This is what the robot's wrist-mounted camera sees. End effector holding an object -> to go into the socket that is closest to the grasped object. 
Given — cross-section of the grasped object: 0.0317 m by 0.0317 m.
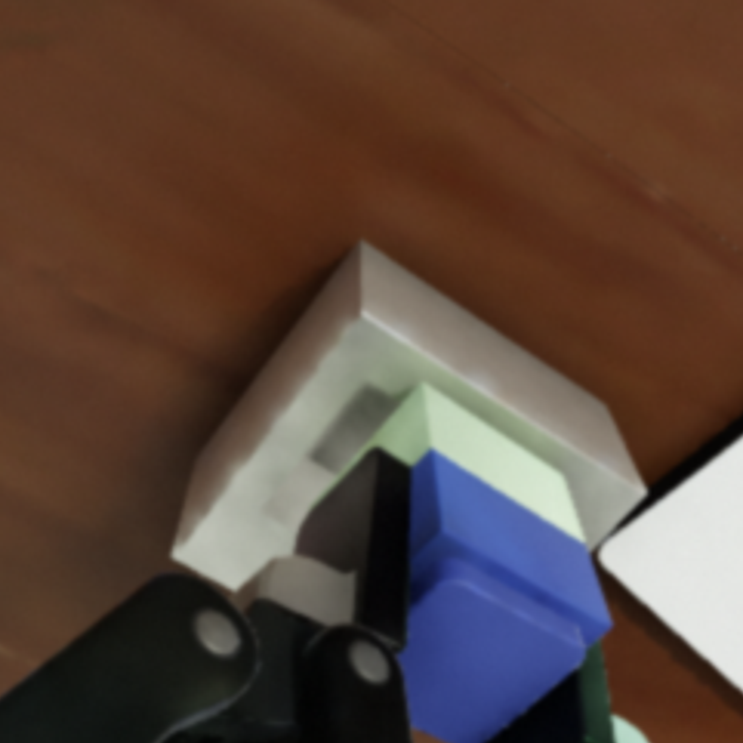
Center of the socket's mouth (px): (387, 493)
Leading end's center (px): (436, 491)
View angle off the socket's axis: 34.5 degrees
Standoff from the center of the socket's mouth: 1.7 mm
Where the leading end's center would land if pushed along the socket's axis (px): (435, 486)
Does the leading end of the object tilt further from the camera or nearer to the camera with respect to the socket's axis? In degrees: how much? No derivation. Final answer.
1.3 degrees nearer
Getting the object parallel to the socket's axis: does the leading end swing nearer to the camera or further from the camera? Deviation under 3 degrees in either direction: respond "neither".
neither
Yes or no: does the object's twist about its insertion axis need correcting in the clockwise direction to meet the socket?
No
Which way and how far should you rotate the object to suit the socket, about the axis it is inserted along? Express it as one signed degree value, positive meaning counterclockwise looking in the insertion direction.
+2.0°
